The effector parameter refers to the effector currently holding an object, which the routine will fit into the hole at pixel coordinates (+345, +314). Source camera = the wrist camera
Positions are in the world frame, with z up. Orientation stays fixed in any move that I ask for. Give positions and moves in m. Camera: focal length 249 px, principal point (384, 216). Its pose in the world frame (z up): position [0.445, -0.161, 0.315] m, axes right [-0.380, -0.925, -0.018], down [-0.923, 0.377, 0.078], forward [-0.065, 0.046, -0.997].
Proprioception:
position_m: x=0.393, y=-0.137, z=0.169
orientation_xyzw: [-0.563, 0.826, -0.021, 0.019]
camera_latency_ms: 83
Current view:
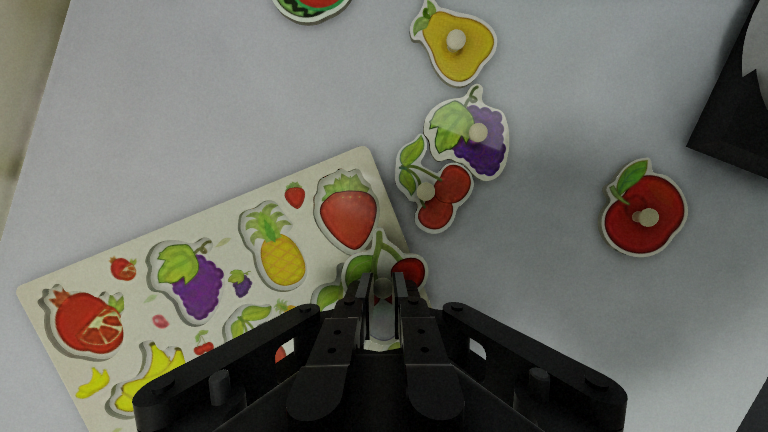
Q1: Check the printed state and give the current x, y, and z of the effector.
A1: x=0.393, y=-0.137, z=0.169
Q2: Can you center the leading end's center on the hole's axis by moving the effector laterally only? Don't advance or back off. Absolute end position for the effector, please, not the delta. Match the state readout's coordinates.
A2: x=0.376, y=-0.100, z=0.169
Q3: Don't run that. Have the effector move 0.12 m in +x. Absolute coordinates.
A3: x=0.513, y=-0.137, z=0.169
